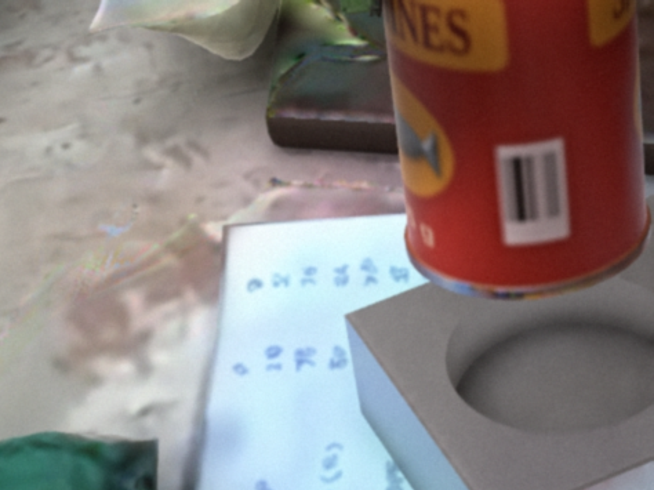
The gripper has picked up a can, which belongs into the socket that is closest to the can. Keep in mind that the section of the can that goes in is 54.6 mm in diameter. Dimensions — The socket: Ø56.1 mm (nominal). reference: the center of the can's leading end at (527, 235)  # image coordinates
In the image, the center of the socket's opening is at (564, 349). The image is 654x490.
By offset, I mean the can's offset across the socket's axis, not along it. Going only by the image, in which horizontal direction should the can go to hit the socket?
Rightward
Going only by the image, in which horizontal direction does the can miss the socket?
Leftward
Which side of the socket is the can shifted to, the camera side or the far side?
The camera side, 2.8 mm.
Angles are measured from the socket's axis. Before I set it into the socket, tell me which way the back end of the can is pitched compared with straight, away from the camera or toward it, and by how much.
Away from the camera by 8°
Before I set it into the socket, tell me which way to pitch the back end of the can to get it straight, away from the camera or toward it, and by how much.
Toward the camera by 8°
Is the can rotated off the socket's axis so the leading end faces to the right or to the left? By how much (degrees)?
1° left
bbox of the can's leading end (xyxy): [405, 173, 651, 302]
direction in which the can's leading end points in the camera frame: [0.14, 0.83, 0.54]
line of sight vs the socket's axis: 48°
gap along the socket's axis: 37.9 mm
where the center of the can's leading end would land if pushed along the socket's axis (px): (540, 360)
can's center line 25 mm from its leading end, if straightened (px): (518, 146)
